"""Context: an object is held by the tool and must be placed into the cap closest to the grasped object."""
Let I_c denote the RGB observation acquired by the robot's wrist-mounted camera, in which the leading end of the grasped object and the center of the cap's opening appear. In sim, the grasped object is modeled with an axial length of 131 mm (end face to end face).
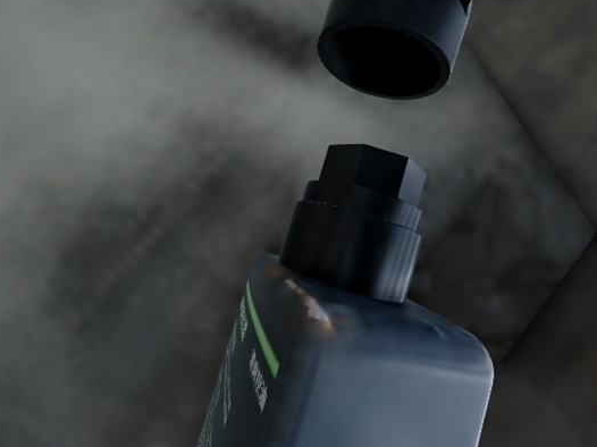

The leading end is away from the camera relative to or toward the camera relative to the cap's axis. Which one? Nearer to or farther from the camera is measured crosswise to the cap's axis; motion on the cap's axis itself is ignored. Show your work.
Leading end at [373, 165], cap at [380, 67]
Gap along the axis ≈ 20.7 mm
Pushed straight in, it lands at [398, 82]
Its miss has a component of 10.0 px away from the camera
Scale that way ≈ 2.26 px/mm
Offset = 10.0 / 2.26 = 4.4 mm
Answer: away
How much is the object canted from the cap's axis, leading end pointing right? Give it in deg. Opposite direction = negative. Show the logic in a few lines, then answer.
Leading end at [373, 165]
50 mm back along its center line: [315, 366]
If it were straight, that would be at [313, 357]
The difference has a component of 4.0 px right
At about 4.16 px/mm, that's 4.0 / 4.16 = 1.0 mm
Its tail end leans asin(1.0 / 50) = 1° that way, so its leading end points left
Answer: -1
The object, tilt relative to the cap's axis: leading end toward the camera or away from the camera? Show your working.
Leading end at [373, 165]
50 mm back along its center line: [315, 366]
If it were straight, that would be at [313, 357]
The difference has a component of 9.7 px toward the camera
At about 2.07 px/mm, that's 9.7 / 2.07 = 4.7 mm
Its tail end leans asin(4.7 / 50) = 5° that way, so its leading end points away from the camera
Answer: away
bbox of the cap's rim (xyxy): [325, 25, 440, 96]
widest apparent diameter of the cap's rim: 119 px
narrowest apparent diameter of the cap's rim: 66 px
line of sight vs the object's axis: 73°
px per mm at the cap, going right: 4.4
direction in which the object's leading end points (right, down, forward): [0.28, -0.96, 0.06]
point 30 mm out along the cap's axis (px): [341, 193]
